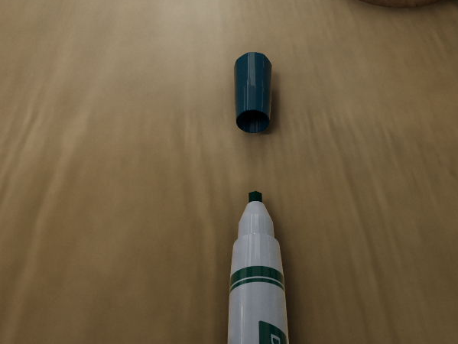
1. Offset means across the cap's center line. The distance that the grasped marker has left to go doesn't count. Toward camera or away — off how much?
3 mm away from the camera.

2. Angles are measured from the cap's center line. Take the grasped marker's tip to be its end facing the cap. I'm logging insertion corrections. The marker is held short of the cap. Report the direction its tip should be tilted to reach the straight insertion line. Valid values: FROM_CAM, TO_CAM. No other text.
TO_CAM
